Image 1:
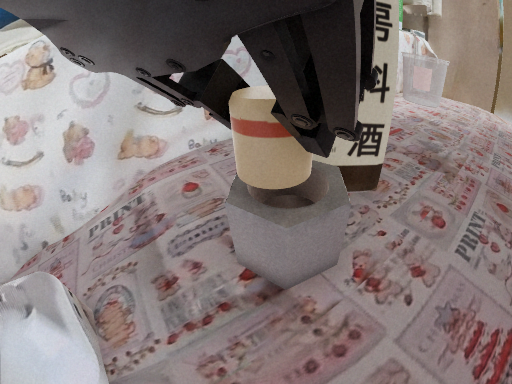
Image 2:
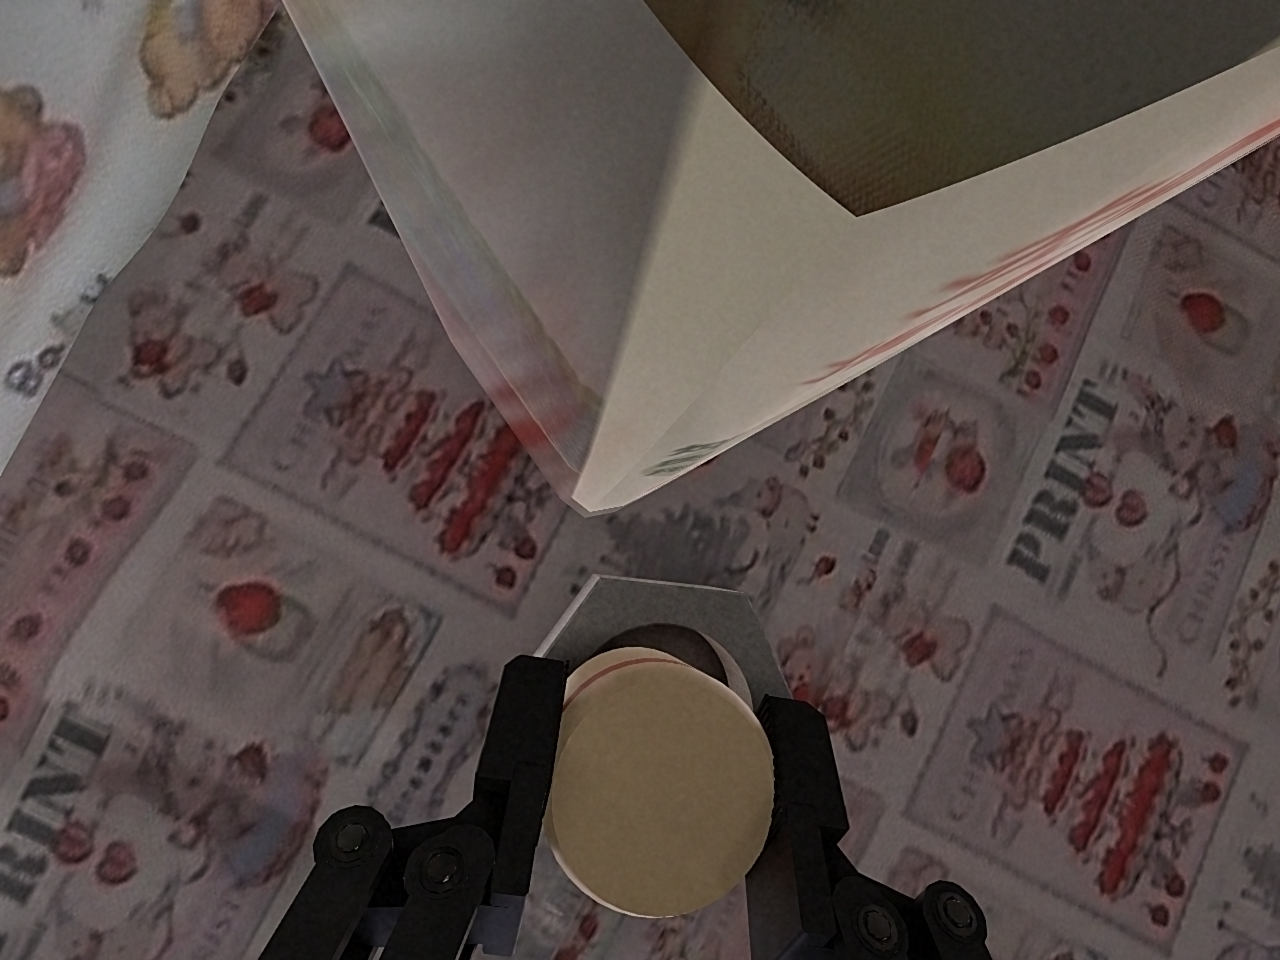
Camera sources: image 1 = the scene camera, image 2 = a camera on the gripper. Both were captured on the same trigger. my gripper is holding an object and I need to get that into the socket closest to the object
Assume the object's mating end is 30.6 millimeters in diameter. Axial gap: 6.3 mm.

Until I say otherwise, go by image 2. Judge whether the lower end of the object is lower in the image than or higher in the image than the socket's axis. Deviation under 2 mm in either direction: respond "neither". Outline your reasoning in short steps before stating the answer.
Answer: Leading end at (633, 737), socket at (661, 719)
Gap along the axis ≈ 6.3 mm
Pushed straight in, it lands at (630, 728)
Its miss has a component of 8.8 px down in the image
Scale that way ≈ 5.8 px/mm
Offset = 8.8 / 5.8 = 1.5 mm
Answer: neither
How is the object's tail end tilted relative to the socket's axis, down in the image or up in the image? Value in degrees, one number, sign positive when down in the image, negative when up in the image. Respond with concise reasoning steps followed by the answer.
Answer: Leading end at (633, 737)
30 mm back along its center line: (661, 793)
If it were straight, that would be at (656, 798)
The difference has a component of 4.5 px up in the image
At about 8.32 px/mm, that's 4.5 / 8.32 = 0.5 mm
Its tail end leans asin(0.5 / 30) = 1° that way, so its leading end points down in the image
Answer: -1
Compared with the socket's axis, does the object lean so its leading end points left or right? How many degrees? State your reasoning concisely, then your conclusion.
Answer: Leading end at (633, 737)
30 mm back along its center line: (661, 793)
If it were straight, that would be at (656, 798)
The difference has a component of 5.7 px right
At about 7.89 px/mm, that's 5.7 / 7.89 = 0.7 mm
Its tail end leans asin(0.7 / 30) = 1° that way, so its leading end points left
Answer: 1° left
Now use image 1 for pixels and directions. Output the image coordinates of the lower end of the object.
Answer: (273, 168)
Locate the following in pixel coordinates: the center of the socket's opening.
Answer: (288, 182)
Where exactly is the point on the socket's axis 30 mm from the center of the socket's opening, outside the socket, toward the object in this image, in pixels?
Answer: (286, 111)
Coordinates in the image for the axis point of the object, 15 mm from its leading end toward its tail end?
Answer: (273, 133)
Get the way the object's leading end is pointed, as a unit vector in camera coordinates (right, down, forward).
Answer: [0.06, 0.82, 0.57]
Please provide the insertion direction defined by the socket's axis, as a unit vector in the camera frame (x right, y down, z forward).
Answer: [0.09, 0.82, 0.57]
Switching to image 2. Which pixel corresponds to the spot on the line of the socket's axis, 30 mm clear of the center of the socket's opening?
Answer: (690, 769)
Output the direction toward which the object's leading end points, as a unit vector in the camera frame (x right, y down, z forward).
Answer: [-0.13, 0.13, 0.98]
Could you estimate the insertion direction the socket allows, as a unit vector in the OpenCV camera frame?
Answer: [-0.10, 0.12, 0.99]
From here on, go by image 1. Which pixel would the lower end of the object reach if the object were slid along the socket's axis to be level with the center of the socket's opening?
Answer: (274, 181)
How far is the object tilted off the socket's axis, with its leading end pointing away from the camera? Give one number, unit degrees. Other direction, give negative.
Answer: 0
